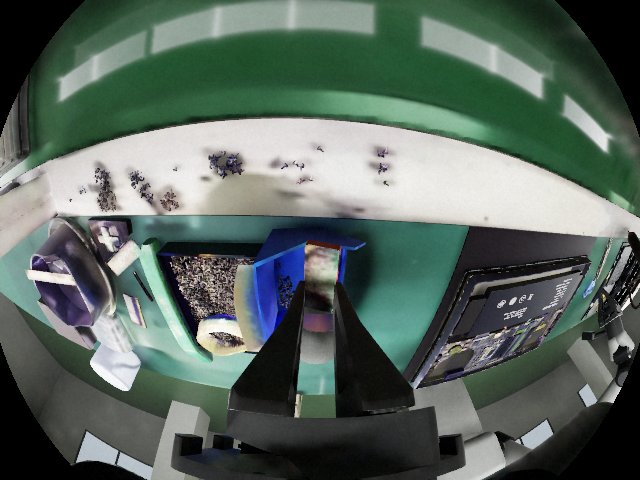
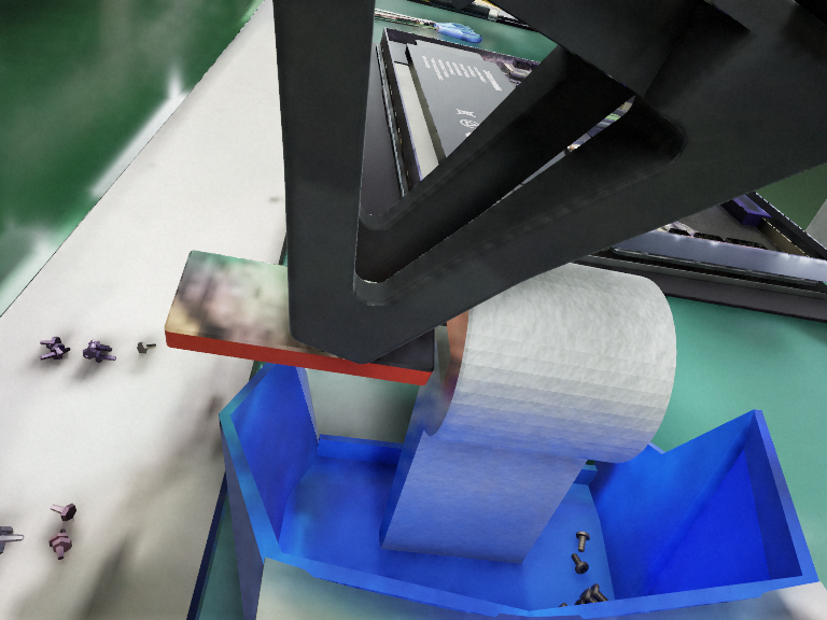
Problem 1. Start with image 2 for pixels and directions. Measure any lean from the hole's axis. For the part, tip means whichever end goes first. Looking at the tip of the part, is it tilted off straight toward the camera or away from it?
Away
